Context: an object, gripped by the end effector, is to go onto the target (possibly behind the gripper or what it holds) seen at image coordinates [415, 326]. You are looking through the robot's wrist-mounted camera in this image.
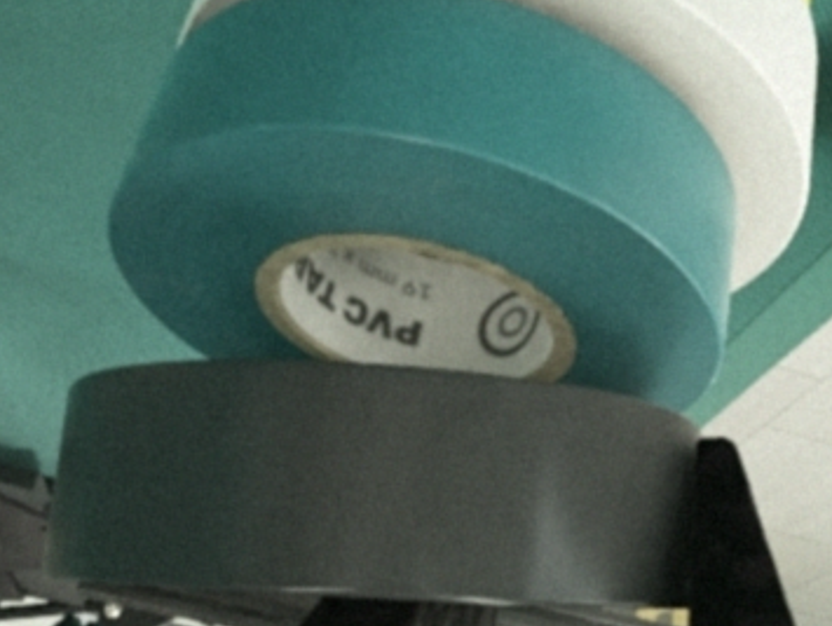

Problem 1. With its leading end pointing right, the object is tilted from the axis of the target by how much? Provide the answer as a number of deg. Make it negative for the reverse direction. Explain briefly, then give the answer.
Leading end at (396, 417)
10 mm back along its center line: (389, 509)
If it were straight, that would be at (375, 502)
The difference has a component of 15.1 px right
At about 9.39 px/mm, that's 15.1 / 9.39 = 1.6 mm
Its rear end leans asin(1.6 / 10) = 9° that way, so its leading end points left
So: -9

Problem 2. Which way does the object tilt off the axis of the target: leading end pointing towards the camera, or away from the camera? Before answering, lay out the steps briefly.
If it were straight, the object would be seen about 68° from end-on
It's seen about 82° from end-on
Its rear end leans 82 - 68 = 14° away from the camera, so its leading end points towards the camera
So: towards

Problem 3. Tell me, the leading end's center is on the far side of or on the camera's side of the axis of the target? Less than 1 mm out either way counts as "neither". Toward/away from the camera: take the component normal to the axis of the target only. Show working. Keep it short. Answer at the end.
Leading end at (396, 417), target at (415, 326)
Gap along the axis ≈ 11.6 mm
Pushed straight on, it lands at (419, 326)
Its miss has a component of 1.2 px towards the camera
Scale that way ≈ 3.95 px/mm
Offset = 1.2 / 3.95 = 0.3 mm
So: neither

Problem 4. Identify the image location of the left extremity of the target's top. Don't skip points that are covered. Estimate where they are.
(103, 249)

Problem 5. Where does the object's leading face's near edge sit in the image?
(428, 363)

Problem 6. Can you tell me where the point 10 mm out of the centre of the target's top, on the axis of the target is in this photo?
(396, 404)

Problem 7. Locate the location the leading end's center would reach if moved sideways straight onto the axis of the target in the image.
(392, 417)

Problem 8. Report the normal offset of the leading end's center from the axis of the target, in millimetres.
0.5 mm
